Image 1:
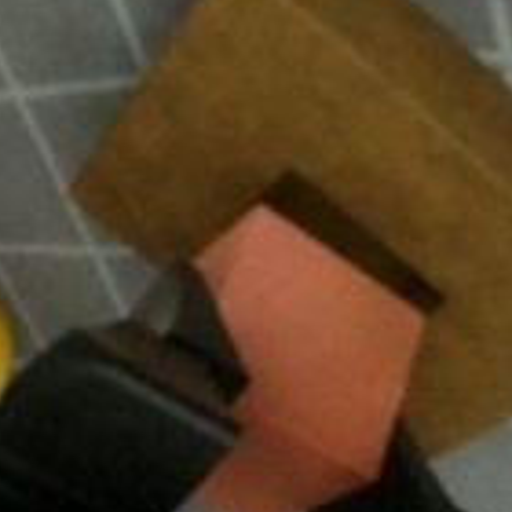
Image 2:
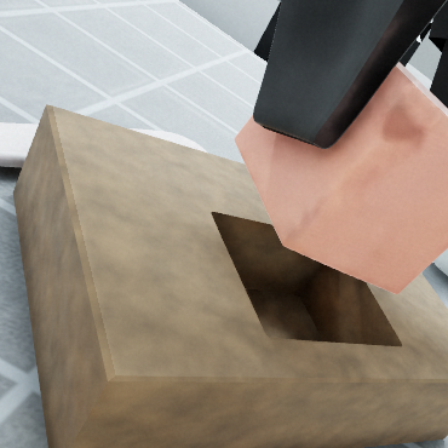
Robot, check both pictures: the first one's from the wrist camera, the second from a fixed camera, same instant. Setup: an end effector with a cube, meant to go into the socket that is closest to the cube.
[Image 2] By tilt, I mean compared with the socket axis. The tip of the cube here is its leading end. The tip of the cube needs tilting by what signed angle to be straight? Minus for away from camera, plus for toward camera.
-6.1°
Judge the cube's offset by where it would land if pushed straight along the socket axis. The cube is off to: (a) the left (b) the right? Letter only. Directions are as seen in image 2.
a
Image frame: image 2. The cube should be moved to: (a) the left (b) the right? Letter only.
b
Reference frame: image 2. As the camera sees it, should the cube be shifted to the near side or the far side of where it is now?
the near side
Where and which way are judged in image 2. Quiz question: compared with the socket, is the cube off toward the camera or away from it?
Away from it
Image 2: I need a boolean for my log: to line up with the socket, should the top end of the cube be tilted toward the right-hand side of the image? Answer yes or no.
no
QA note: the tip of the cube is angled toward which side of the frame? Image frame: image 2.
Left
